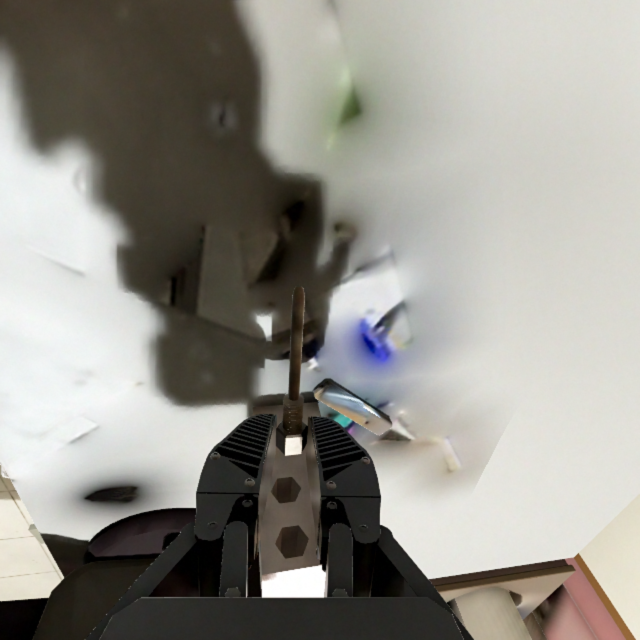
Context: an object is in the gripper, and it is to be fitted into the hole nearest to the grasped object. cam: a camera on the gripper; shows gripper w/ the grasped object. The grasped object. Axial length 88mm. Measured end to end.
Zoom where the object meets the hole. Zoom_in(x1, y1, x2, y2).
zoom_in(170, 330, 400, 560)
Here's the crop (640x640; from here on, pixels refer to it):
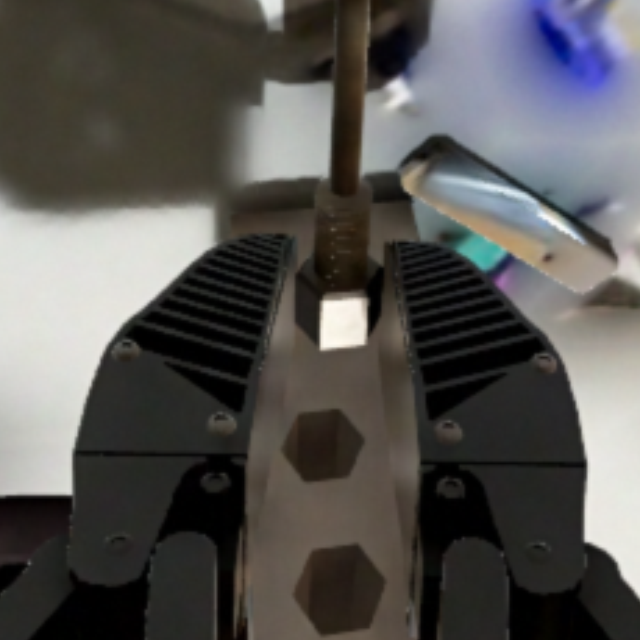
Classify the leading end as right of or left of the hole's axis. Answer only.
Right
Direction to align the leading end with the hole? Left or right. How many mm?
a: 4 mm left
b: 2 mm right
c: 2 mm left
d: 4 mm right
c
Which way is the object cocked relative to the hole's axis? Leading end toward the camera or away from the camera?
Toward
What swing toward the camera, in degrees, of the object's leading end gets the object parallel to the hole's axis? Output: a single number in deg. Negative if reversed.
-8.9
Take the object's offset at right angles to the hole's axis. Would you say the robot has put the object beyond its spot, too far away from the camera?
Yes
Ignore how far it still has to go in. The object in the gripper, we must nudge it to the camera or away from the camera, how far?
To the camera, 3 mm.
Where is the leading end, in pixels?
(337,322)
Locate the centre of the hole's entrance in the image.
(322,444)
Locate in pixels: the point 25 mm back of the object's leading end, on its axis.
(342,214)
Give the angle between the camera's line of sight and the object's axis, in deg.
45.8
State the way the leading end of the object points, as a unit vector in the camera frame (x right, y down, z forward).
[-0.07, 0.90, 0.44]
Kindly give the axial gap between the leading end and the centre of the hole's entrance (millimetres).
35
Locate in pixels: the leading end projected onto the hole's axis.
(328,337)
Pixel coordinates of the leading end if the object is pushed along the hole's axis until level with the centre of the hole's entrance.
(331,429)
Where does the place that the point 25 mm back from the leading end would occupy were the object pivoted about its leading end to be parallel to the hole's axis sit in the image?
(343,230)
